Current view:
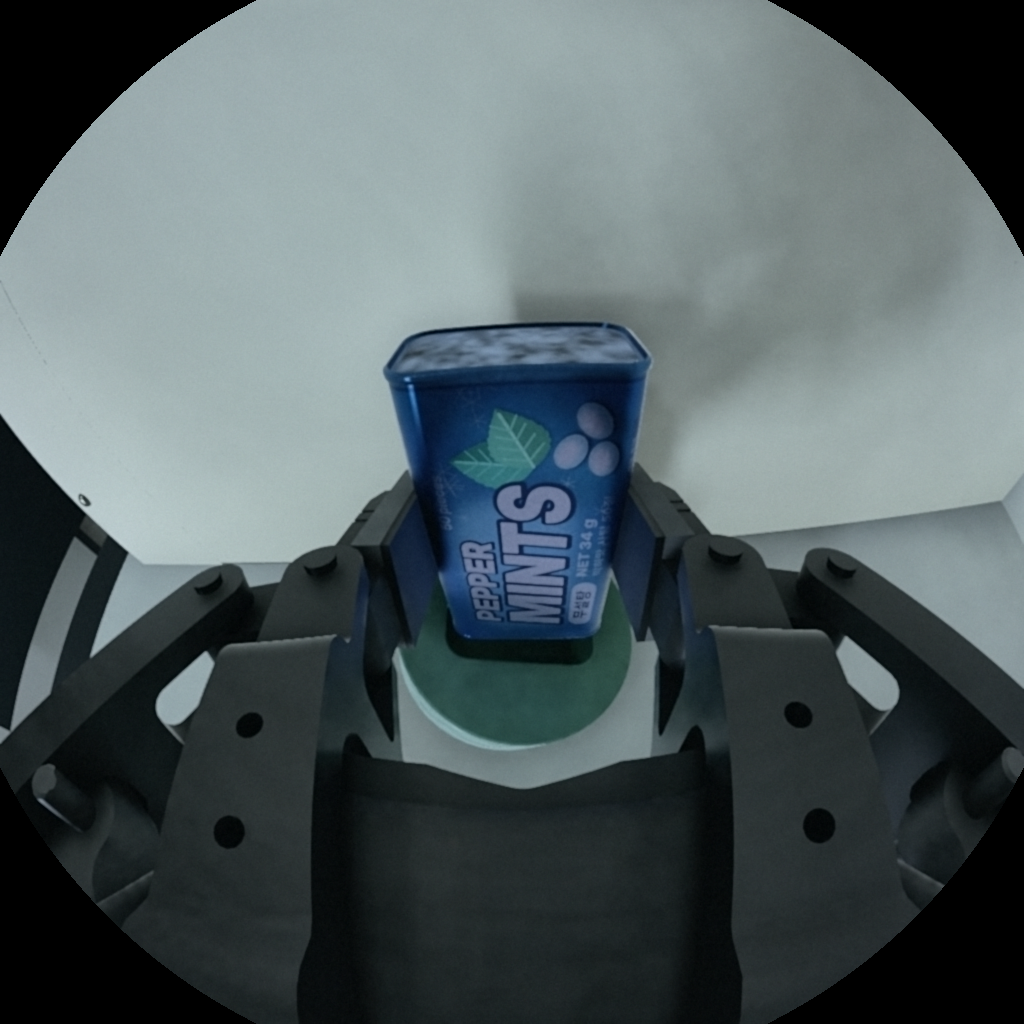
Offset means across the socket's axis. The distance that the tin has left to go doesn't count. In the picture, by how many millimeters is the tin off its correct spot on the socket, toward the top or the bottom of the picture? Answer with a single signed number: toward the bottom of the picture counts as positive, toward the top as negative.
-2.3 mm

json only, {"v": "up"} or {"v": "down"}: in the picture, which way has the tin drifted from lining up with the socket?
{"v": "up"}

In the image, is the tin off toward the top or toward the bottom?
Top

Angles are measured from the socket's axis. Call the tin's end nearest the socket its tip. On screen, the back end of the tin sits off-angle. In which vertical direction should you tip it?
Down

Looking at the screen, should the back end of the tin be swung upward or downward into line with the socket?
downward

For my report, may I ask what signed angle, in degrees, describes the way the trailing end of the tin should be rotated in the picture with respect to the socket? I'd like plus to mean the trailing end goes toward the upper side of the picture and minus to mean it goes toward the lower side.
-8.7°

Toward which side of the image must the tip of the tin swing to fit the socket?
Left
